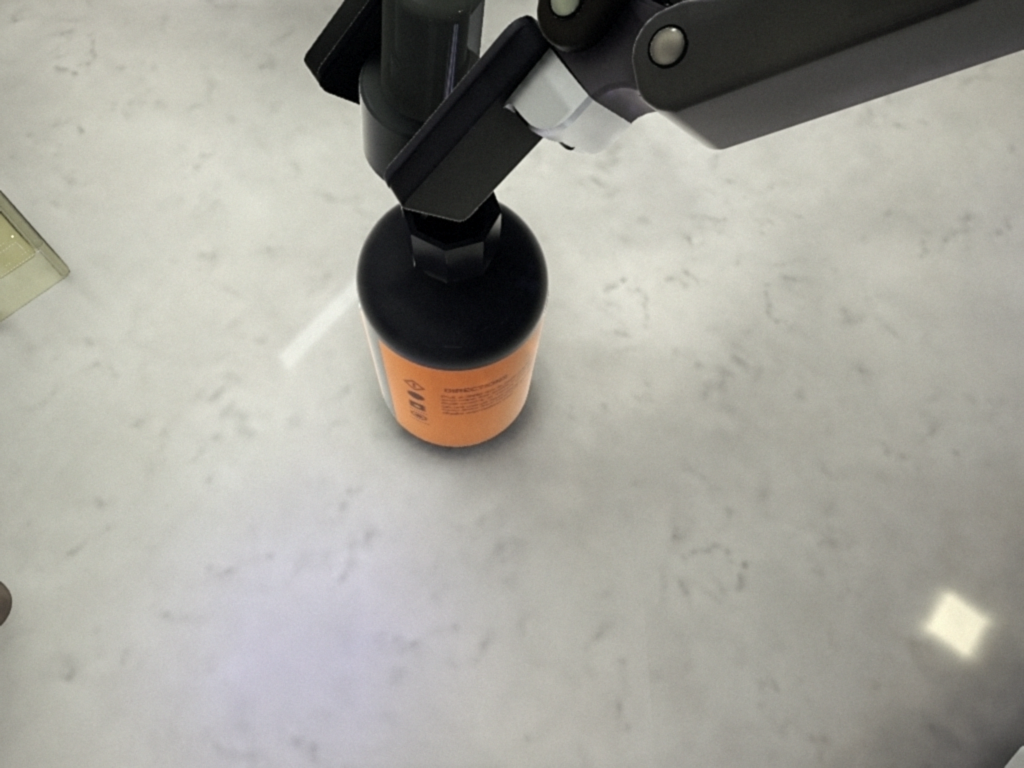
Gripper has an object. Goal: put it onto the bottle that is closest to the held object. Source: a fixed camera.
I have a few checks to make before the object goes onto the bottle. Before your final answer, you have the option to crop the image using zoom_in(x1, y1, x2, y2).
zoom_in(260, 0, 620, 360)
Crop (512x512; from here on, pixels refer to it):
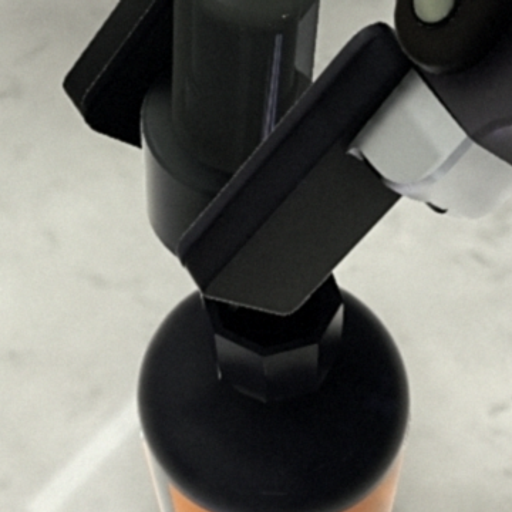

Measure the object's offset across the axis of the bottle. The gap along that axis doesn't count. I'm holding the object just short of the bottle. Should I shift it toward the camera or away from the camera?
I should shift it toward the camera.

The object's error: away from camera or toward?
Away from the camera.

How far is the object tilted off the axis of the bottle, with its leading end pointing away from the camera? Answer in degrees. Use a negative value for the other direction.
-2

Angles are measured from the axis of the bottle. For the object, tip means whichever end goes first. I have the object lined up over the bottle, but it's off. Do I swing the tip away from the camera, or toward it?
Away from the camera.

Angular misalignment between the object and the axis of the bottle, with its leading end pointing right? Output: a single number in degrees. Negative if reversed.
-5

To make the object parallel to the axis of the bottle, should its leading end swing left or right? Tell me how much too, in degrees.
right, 5°
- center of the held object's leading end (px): (235, 207)
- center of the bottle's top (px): (271, 293)
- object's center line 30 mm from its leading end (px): (245, 42)
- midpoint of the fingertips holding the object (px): (173, 205)
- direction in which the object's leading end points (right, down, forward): [-0.14, 0.39, 0.91]
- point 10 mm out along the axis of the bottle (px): (270, 252)
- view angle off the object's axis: 40°
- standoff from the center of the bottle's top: 4.5 mm
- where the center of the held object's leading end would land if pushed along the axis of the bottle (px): (236, 227)
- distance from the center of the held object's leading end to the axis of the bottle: 12.7 mm
